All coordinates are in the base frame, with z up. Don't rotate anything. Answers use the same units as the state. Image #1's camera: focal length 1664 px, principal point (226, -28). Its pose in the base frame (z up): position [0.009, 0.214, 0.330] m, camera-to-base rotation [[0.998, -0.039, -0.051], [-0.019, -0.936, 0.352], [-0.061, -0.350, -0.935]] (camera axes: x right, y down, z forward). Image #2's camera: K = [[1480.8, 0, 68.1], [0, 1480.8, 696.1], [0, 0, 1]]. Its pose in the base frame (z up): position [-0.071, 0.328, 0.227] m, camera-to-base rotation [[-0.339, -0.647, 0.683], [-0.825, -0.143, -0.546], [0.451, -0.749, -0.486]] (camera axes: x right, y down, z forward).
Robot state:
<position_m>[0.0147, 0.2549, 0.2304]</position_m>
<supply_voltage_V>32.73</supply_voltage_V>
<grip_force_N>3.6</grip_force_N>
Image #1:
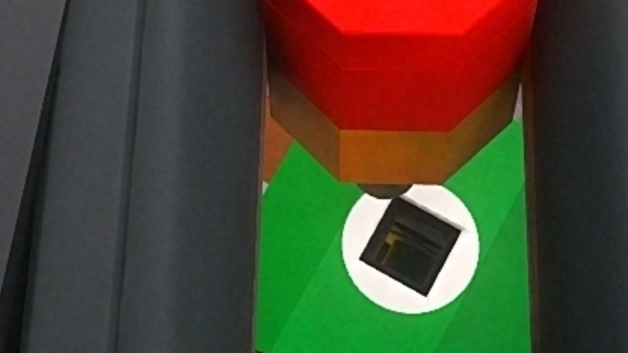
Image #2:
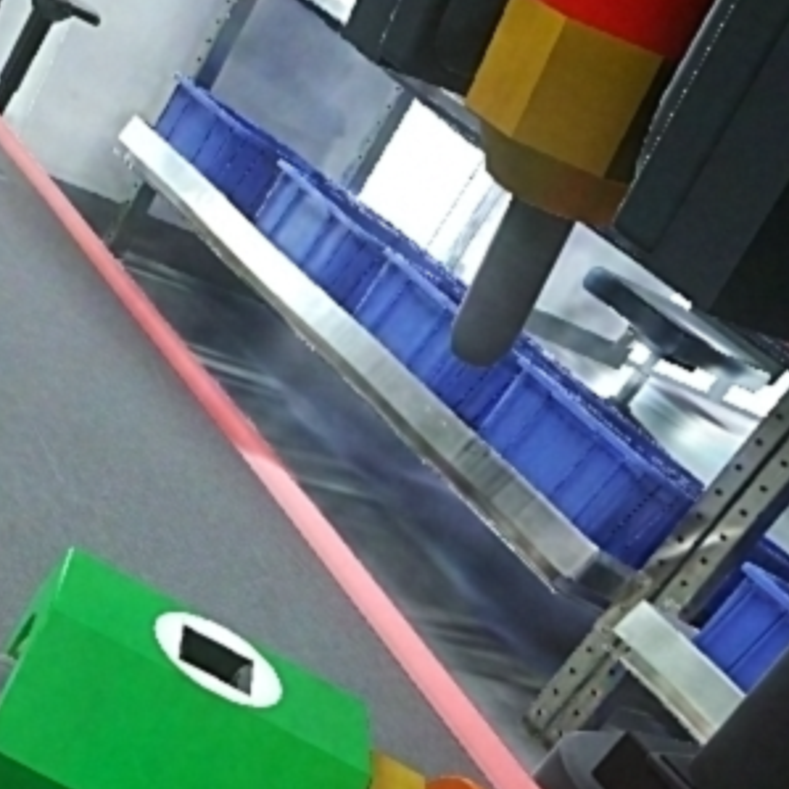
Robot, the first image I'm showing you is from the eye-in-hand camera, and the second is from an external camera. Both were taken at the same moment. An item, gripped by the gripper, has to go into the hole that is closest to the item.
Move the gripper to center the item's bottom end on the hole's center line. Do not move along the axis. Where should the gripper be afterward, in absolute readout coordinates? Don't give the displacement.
[0.0183, 0.2565, 0.2304]
